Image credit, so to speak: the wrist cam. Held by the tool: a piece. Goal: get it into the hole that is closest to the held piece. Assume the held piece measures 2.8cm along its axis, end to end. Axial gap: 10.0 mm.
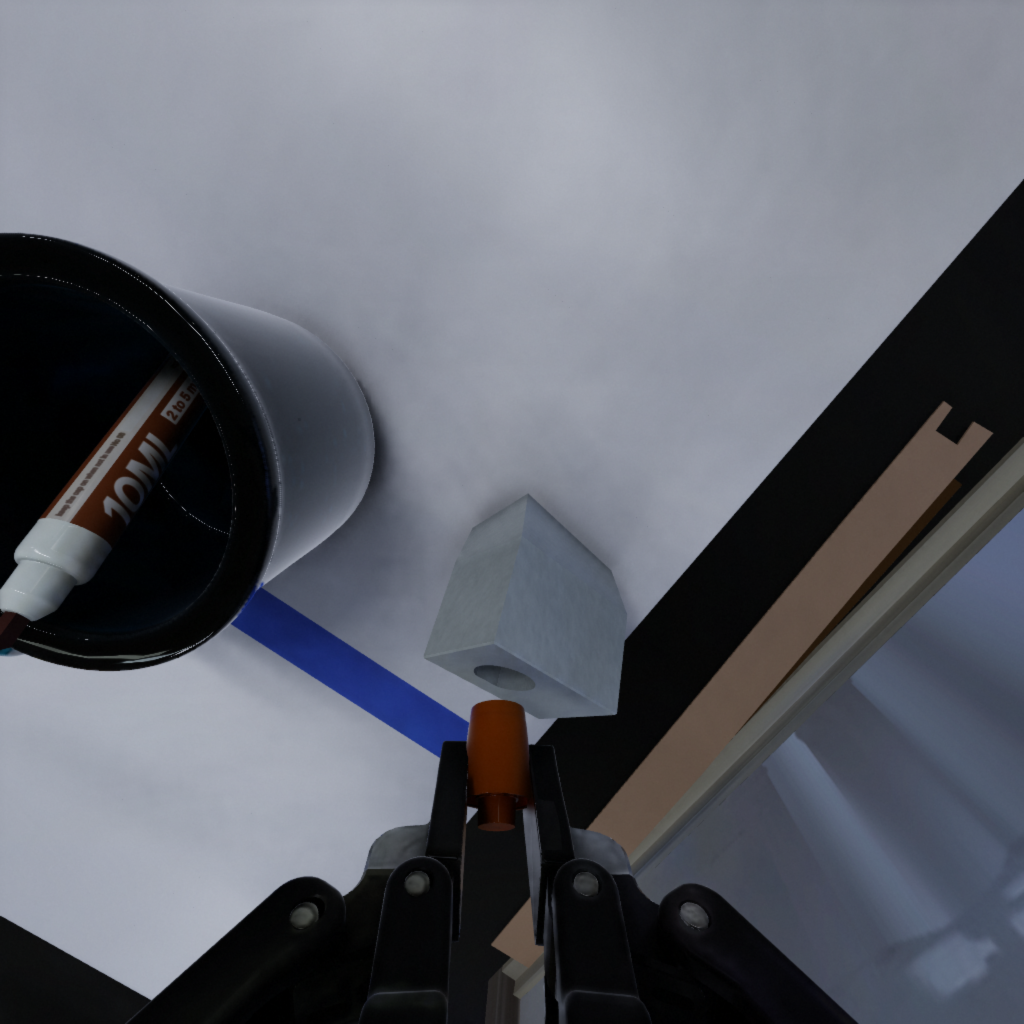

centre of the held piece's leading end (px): (497, 710)
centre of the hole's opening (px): (504, 678)
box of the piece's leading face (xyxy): [470, 699, 525, 720]
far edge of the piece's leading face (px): (496, 720)
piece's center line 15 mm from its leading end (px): (497, 768)
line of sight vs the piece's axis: 68.7 degrees
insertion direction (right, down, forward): [0.22, -0.78, 0.58]
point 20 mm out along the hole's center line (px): (487, 750)
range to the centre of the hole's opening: 16.0 cm
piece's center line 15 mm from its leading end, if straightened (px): (484, 767)
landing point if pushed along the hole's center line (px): (506, 675)
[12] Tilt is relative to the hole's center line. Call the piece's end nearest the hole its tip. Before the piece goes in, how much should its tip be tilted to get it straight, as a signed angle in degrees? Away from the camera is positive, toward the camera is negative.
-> -6.9°
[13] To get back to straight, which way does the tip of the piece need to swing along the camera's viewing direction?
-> Toward the camera
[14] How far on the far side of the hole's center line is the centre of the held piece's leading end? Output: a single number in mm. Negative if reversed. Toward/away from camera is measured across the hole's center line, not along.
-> -3
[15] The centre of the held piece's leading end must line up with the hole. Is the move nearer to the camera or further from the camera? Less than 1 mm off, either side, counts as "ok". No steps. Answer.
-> further
